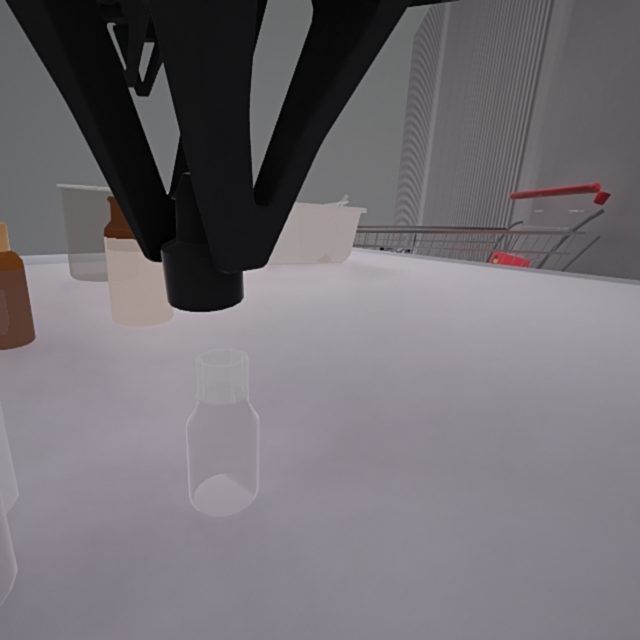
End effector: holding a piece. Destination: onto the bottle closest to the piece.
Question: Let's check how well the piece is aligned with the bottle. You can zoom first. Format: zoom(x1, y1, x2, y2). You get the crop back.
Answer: zoom(30, 150, 310, 430)
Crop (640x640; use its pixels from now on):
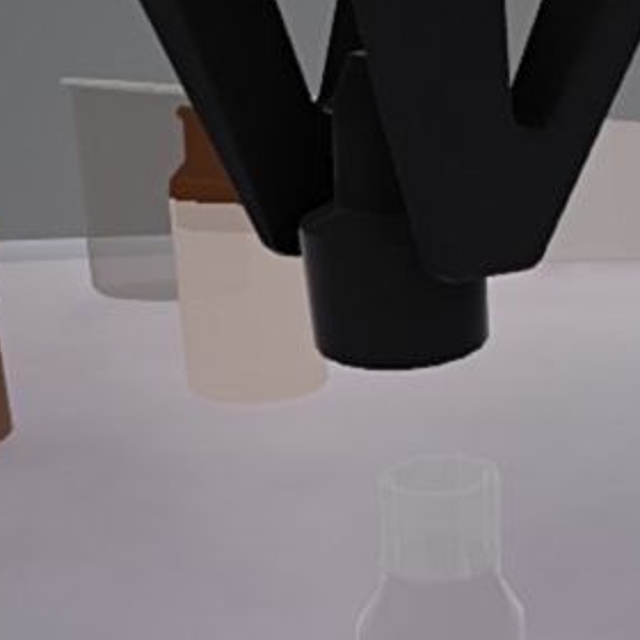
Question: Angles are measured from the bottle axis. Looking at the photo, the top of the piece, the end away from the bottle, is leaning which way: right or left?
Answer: left
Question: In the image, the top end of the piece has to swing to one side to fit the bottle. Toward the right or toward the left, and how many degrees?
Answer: Toward the right, 4°
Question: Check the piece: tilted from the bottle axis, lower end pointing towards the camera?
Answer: no
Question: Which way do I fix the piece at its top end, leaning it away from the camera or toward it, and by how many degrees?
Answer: Away from the camera, 9°
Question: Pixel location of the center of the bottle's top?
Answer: (439, 473)
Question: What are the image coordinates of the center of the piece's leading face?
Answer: (404, 337)
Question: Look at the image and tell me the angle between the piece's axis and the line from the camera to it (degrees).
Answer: 68
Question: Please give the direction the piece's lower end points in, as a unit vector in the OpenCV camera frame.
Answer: [-0.04, 0.90, 0.43]
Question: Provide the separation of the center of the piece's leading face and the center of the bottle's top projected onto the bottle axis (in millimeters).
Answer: 16.3
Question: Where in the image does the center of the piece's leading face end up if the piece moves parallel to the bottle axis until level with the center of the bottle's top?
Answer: (408, 474)
